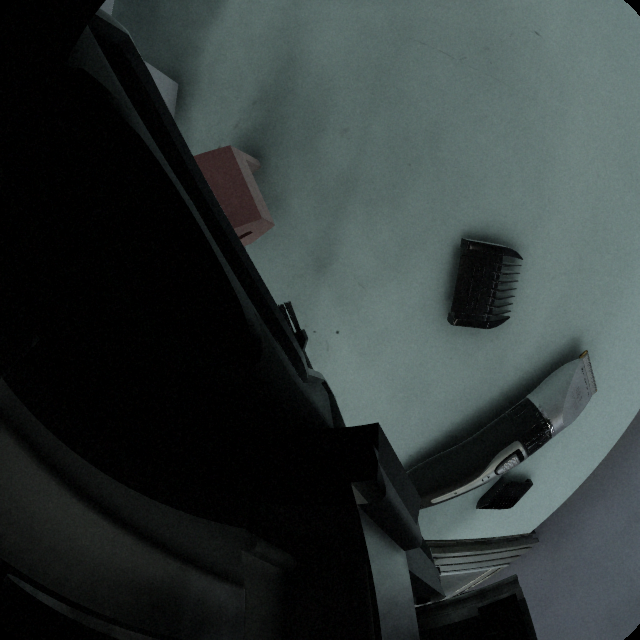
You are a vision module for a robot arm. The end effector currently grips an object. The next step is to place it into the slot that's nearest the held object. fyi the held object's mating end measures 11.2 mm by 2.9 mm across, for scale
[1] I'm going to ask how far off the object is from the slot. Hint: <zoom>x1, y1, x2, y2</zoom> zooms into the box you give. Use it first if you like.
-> <zoom>190, 210, 340, 360</zoom>
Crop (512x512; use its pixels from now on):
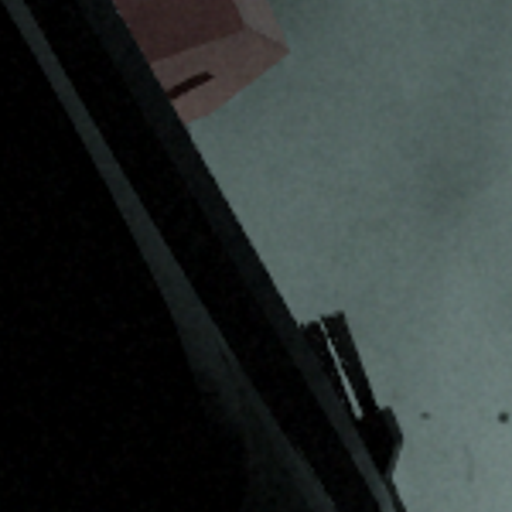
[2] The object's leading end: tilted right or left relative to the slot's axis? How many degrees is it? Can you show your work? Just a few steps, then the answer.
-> Leading end at [296, 325]
10 mm back along its center line: [330, 405]
If it were straight, that would be at [332, 404]
The difference has a component of 2.4 px left
At about 8.67 px/mm, that's 2.4 / 8.67 = 0.3 mm
Its tail end leans asin(0.3 / 10) = 2° that way, so its leading end points right
Answer: 2 degrees right
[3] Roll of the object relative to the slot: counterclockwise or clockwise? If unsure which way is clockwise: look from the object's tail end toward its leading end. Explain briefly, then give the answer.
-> Across its leading end, its midline runs from [258, 343] to [336, 306]
Matched to the slot, that would run from [255, 344] to [339, 305]
So it's rolled about 8° counterclockwise
Answer: counterclockwise
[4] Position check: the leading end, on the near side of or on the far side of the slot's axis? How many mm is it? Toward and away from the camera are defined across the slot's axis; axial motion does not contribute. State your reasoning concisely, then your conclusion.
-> Leading end at [296, 325], slot at [159, 101]
Gap along the axis ≈ 28.4 mm
Pushed straight in, it lands at [199, 105]
Its miss has a component of 20.0 px to the far side
Scale that way ≈ 2.29 px/mm
Offset = 20.0 / 2.29 = 8.7 mm
Answer: 8.7 mm to the far side
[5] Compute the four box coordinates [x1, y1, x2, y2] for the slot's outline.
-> [103, 70, 216, 129]
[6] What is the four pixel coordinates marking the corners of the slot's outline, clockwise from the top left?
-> [103, 126], [202, 70], [216, 76], [121, 129]
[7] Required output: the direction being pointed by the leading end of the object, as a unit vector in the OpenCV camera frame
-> [-0.39, -0.92, 0.01]
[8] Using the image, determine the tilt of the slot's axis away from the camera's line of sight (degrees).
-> 74
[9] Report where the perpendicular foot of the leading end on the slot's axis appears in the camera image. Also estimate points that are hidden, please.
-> [263, 338]
